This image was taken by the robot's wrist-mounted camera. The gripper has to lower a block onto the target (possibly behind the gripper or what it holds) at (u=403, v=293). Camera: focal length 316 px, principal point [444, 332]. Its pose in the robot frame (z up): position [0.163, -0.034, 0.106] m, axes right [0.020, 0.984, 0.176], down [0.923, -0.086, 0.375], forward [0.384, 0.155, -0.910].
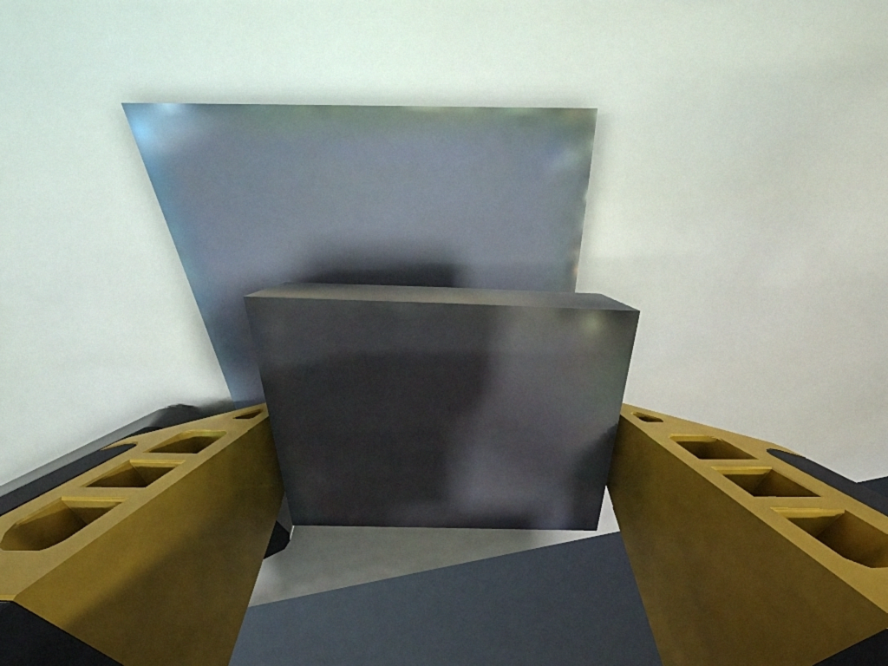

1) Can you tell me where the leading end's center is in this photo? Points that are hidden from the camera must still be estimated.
[443, 391]

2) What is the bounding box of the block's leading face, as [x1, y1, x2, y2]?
[285, 282, 604, 479]

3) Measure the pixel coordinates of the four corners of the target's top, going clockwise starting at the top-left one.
[120, 102], [599, 102], [562, 400], [246, 447]

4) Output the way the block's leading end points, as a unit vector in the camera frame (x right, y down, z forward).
[0.01, -0.32, 0.95]

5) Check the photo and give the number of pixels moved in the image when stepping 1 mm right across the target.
3.2

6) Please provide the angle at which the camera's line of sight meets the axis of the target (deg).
15

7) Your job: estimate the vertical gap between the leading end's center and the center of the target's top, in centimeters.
1.18

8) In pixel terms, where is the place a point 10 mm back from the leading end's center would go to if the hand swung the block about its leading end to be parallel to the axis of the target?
[449, 410]

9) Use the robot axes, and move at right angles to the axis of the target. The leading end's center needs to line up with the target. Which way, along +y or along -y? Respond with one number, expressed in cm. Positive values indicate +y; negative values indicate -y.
-1.00

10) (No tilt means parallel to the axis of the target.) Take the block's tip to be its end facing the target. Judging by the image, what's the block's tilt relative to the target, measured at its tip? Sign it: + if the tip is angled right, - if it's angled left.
9°

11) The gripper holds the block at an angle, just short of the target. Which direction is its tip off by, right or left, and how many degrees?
Right, 9 degrees

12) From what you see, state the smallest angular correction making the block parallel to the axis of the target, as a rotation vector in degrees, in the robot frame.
[-11, 4, 0]

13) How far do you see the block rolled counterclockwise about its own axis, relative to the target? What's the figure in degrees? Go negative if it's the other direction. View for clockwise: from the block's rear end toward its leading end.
-3

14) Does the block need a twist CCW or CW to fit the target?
It needs a 3° twist CCW.

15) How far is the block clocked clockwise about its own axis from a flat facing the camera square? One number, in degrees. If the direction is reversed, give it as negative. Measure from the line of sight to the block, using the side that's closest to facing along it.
0

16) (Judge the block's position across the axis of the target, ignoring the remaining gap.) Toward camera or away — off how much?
31.3 mm away from the camera.

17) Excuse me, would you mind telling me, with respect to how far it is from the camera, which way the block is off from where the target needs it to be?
Too far from the camera

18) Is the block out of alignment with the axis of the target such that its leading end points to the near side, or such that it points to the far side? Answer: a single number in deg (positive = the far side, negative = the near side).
+6

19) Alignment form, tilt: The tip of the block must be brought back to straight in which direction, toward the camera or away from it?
The tip must be brought back 6° toward the camera.
